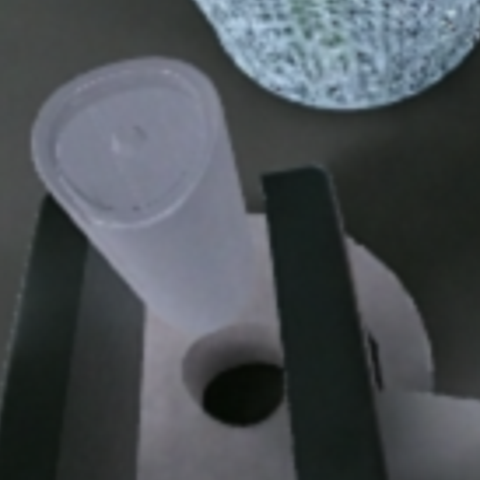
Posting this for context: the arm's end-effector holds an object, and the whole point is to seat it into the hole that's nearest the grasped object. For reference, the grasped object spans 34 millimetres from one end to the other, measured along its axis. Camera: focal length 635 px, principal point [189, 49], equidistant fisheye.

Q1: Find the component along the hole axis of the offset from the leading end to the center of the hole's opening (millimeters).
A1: 27 mm
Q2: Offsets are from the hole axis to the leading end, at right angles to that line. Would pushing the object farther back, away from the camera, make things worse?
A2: Yes
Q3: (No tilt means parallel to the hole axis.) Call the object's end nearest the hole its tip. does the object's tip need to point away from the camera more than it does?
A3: no
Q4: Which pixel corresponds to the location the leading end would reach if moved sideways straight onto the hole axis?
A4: [213, 304]
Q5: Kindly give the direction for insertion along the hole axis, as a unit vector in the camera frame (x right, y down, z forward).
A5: [0.17, 0.72, 0.67]
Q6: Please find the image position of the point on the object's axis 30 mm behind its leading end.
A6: [137, 159]
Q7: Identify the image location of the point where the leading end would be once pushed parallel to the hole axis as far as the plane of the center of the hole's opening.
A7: [224, 347]
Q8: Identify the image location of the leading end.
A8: [196, 273]
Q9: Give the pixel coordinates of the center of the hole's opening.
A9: [238, 372]
